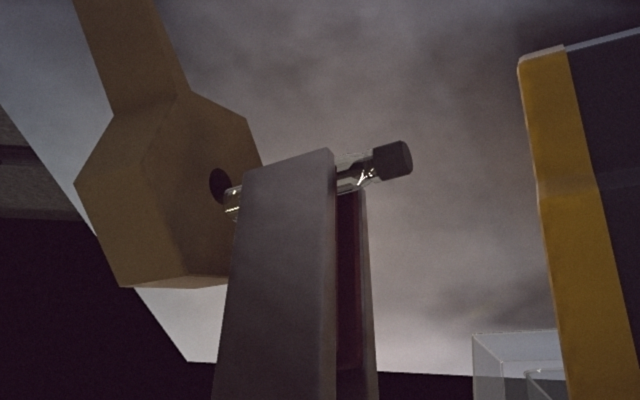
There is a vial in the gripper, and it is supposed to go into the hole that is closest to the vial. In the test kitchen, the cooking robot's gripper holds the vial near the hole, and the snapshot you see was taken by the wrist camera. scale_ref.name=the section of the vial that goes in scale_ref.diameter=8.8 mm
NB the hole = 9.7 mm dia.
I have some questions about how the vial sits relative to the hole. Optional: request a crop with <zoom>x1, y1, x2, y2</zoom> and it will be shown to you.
<zoom>160, 150, 280, 270</zoom>
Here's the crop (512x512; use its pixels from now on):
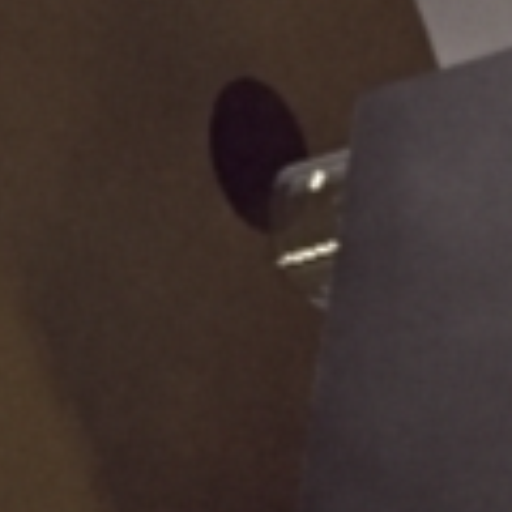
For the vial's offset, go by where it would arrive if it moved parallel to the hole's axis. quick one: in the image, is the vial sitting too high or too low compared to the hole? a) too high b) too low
b
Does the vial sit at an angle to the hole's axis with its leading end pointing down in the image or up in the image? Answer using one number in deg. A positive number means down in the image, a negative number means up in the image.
2.4
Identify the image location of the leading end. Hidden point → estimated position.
(305, 238)
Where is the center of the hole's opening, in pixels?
(260, 155)
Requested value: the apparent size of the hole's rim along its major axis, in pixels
161 px
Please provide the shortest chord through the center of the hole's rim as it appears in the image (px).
95 px
